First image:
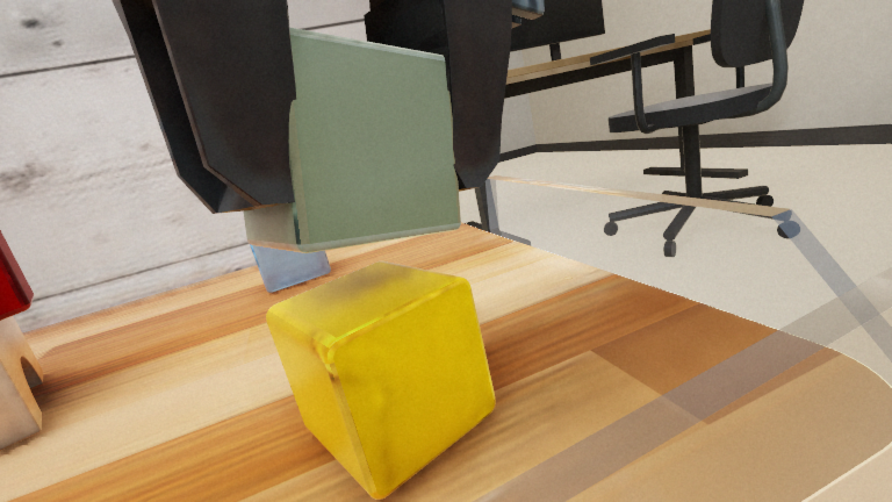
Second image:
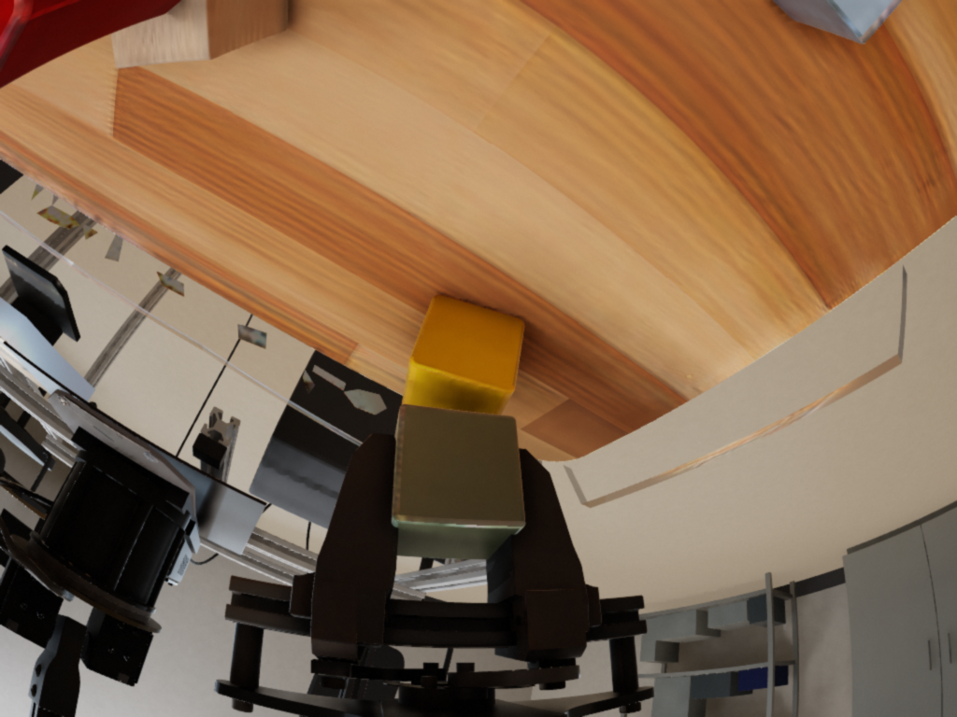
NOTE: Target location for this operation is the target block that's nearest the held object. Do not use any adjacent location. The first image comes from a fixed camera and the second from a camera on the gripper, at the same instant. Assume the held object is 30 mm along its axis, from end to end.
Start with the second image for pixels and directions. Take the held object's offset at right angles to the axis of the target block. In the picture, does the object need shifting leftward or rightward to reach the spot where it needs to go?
It needs shifting leftward.
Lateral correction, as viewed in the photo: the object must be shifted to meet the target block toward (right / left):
Left
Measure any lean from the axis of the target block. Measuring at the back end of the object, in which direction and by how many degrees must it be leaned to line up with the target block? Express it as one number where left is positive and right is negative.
+12°
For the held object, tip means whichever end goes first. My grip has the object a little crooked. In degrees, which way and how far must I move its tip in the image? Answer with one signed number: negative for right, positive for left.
-12°
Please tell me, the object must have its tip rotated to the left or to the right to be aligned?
To the right.
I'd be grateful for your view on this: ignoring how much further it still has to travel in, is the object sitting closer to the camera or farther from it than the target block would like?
closer
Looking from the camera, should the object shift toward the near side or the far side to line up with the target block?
Far side
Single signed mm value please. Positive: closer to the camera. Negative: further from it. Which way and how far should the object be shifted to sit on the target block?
-1
